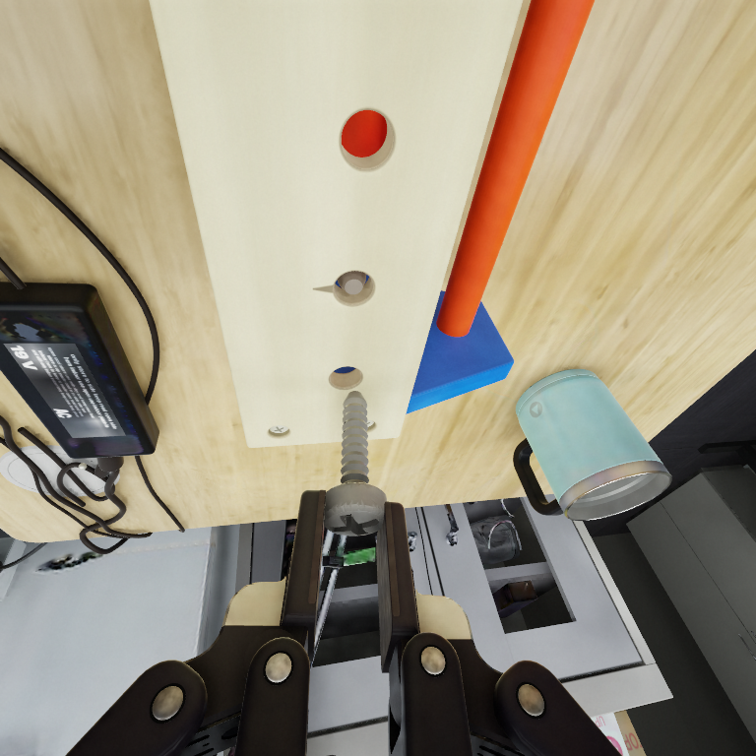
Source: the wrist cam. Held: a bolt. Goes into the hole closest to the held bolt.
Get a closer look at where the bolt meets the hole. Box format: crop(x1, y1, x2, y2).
crop(270, 350, 420, 500)
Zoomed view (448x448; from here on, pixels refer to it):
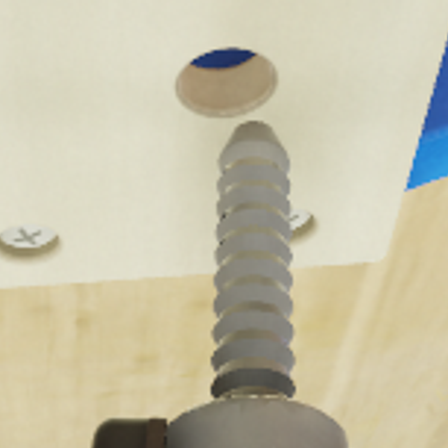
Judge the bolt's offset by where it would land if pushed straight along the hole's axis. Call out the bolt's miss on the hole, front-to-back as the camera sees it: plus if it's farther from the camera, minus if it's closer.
+4.5 mm
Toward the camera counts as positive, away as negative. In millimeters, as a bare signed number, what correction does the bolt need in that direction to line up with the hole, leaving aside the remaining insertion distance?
4.5
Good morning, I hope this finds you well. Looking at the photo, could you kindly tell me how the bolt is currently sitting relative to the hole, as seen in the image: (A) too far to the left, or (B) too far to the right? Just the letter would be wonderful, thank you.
B
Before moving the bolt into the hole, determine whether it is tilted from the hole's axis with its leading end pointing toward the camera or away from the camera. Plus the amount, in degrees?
2 deg away
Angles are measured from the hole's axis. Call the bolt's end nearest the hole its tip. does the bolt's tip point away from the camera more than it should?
yes
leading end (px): (253, 135)
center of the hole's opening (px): (226, 84)
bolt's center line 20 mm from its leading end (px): (253, 266)
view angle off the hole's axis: 48 deg
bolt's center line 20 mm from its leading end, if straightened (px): (275, 268)
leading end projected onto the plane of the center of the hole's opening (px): (248, 104)
